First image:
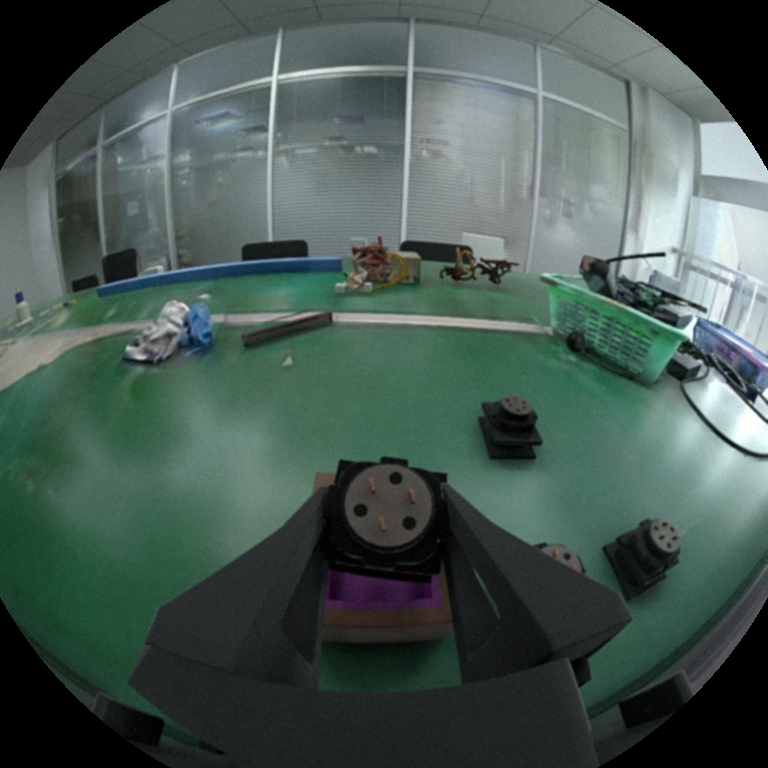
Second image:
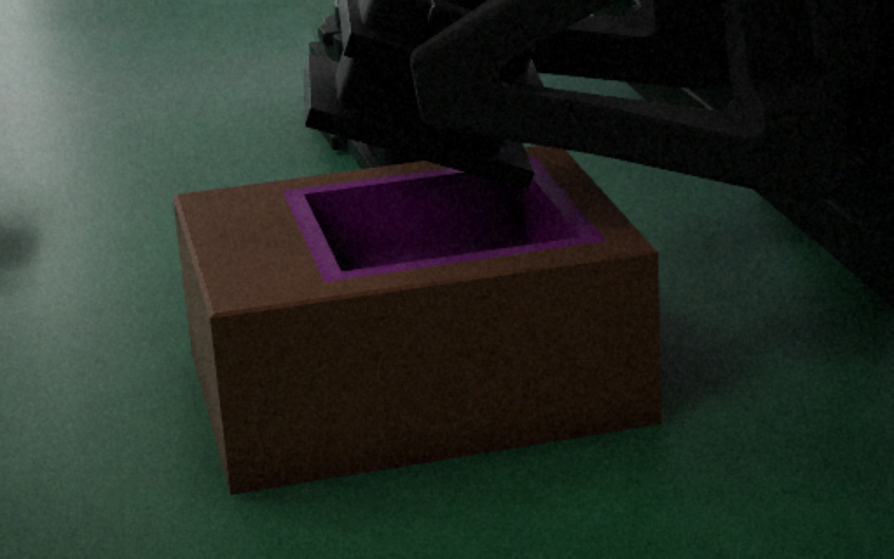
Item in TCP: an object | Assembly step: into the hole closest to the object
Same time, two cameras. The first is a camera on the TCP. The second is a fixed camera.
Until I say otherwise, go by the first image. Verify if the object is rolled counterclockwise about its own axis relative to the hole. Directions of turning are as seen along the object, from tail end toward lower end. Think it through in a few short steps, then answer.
Across its lower end, its midline runs from [335, 518] to [435, 531]
Matched to the hole, that would run from [334, 525] to [435, 523]
So it's rolled about 9° clockwise
Final answer: no

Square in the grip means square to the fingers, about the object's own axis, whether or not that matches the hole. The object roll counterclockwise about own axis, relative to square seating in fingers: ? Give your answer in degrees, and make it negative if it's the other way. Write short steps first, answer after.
Across its lower end, its midline runs from [335, 518] to [435, 531]
Square in the fingers, that would run from [334, 525] to [435, 523]
So it's rolled about 9° clockwise
Final answer: -9

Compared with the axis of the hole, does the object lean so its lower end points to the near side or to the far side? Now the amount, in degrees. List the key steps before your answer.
If it were straight, the object would be seen about 32° from end-on
It's seen about 11° from end-on
Its tail end leans 32 - 11 = 21° to the near side, so its lower end points to the far side
Final answer: far side, 21°

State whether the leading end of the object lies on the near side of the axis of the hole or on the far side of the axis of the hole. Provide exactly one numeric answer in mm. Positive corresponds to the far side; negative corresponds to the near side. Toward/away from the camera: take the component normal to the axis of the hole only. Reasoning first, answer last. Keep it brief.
The first image: lower end at [384, 526], hole at [377, 552]
The second image: lower end at [411, 128], hole at [436, 214]
Let g be the gap along the axis, d the offset away from the first image's camera, and s the offset to the right in the first image
s ≈ 2.5 mm
In the first image it looks 11.3 mm out along the axis: 0.46 g + 0.89 d - 0.02 s = 11.3
In the second image it looks 17.2 mm out along the axis: 0.93 g - 0.04 d + 0.36 s = 17.2
Solving: g = 17.7 mm, d = 3.6 mm
Final answer: 3.6

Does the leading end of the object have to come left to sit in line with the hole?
yes

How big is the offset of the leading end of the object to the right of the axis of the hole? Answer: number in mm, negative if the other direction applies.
2.5
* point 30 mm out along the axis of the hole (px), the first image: [379, 516]
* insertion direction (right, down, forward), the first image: [-0.04, 0.86, 0.51]
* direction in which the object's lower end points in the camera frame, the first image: [-0.03, 0.61, 0.79]
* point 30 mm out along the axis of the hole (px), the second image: [427, 70]
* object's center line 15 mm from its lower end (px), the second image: [434, 57]
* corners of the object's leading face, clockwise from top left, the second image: [302, 70], [506, 129], [528, 191], [304, 127]
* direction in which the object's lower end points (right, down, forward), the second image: [-0.31, 0.90, 0.32]
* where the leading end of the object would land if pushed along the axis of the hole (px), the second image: [417, 212]
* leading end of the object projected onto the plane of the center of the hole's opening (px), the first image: [383, 546]

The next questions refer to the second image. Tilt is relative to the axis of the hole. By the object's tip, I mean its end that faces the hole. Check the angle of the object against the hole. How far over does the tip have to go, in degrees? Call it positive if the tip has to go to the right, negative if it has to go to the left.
+21°

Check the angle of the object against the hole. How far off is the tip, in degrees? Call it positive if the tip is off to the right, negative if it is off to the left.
-21°
